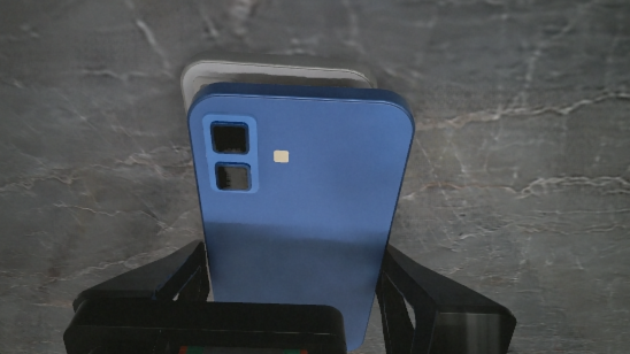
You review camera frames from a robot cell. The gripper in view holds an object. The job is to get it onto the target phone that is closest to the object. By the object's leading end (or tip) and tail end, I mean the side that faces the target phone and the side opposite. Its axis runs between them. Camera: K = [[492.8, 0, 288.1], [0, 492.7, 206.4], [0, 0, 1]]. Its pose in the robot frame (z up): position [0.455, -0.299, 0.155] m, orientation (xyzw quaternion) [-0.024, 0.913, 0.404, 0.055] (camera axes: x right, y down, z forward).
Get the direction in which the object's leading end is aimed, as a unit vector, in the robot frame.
[0.07, 0.06, -1.00]

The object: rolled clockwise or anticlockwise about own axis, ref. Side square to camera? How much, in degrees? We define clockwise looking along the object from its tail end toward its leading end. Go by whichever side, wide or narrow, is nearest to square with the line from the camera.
anticlockwise, 0.6°

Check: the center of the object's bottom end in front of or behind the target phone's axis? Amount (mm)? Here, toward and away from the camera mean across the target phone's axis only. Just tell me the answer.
in front, 7.1 mm

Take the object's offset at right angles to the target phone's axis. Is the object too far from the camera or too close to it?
Too close to the camera, by 7.1 mm.

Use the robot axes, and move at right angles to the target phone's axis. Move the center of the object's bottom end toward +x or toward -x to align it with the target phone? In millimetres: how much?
+x, 9.8 mm

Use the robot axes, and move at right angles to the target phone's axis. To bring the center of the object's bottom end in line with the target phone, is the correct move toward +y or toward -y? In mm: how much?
+y, 6.1 mm

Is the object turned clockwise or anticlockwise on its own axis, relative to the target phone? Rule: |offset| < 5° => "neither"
neither

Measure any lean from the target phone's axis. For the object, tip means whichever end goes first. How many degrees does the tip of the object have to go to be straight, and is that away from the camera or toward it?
3.6°, toward the camera

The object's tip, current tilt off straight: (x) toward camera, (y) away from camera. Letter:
y

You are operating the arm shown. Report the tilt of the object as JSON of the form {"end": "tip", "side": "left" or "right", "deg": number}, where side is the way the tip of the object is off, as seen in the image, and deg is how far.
{"end": "tip", "side": "left", "deg": 3.5}

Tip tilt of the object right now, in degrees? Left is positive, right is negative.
+3.5°

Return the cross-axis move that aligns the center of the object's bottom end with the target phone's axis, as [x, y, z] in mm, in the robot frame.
[9.8, 6.1, 0.0]

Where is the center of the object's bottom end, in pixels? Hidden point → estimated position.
[295, 243]

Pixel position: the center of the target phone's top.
[279, 209]

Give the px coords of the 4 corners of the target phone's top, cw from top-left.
[173, 57], [383, 70], [345, 303], [218, 290]

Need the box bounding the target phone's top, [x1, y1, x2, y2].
[173, 57, 383, 303]

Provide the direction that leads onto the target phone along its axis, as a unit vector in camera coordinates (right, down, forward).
[0.12, -0.74, 0.67]

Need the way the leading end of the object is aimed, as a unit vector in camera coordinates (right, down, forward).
[0.05, -0.70, 0.71]

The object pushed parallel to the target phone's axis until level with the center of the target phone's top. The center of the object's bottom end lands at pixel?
[301, 201]

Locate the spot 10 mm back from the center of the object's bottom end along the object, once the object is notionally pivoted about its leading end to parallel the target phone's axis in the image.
[292, 262]

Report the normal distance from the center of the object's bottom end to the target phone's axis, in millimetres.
11.5 mm
